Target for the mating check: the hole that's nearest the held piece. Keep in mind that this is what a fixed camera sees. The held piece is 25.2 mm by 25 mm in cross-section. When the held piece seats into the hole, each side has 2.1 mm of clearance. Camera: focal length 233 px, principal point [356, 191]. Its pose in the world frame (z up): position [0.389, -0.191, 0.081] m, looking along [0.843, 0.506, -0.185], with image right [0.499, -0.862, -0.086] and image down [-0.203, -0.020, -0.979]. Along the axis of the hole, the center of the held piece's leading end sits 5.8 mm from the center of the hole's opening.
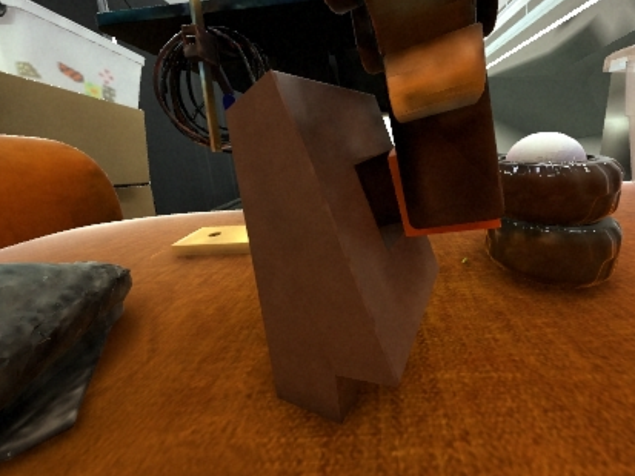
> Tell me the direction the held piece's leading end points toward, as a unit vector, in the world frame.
[-0.22, 0.97, -0.14]
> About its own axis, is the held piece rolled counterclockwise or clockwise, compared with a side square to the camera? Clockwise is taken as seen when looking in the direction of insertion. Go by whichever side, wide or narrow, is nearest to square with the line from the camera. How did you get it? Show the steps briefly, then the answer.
Across its leading end, its midline runs from [392, 147] to [408, 218]
Square to the camera, that would run from [394, 147] to [407, 221]
So it's rolled about 18° counterclockwise
Answer: Counterclockwise
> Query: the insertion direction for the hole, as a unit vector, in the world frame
[0.00, 0.95, -0.30]
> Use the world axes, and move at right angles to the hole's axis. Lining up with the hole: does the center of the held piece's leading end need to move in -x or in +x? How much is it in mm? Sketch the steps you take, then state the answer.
Move down in the image ≈ 1.8 mm, along [-0.08, -0.30, -0.95]
Move away from the camera ≈ 0.5 mm, along [1.00, -0.02, -0.07]
x: 1.8 × -0.08 + 0.5 × 1.0 = 0.4 mm
Answer: +x, 0.4 mm
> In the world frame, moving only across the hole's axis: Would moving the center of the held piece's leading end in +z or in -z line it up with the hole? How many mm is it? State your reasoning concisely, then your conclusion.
Move down in the image ≈ 1.8 mm, along [-0.08, -0.30, -0.95]
Move away from the camera ≈ 0.5 mm, along [1.00, -0.02, -0.07]
z: 1.8 × -0.95 + 0.5 × -0.07 = -1.7 mm
Answer: -z, 1.7 mm
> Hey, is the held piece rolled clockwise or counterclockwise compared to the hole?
Counterclockwise
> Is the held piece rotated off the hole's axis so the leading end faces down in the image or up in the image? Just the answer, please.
Up
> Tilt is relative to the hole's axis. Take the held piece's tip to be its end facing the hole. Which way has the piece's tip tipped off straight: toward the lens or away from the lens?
Toward the lens, by 13°.
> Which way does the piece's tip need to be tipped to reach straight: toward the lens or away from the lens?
Away from the lens, by 13°.
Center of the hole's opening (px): [388, 194]
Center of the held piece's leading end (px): [400, 184]
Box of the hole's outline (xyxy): [351, 150, 414, 252]
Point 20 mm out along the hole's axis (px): [445, 176]
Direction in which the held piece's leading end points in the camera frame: [-0.93, 0.16, 0.33]
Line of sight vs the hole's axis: 65°
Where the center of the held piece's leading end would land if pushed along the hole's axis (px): [385, 189]
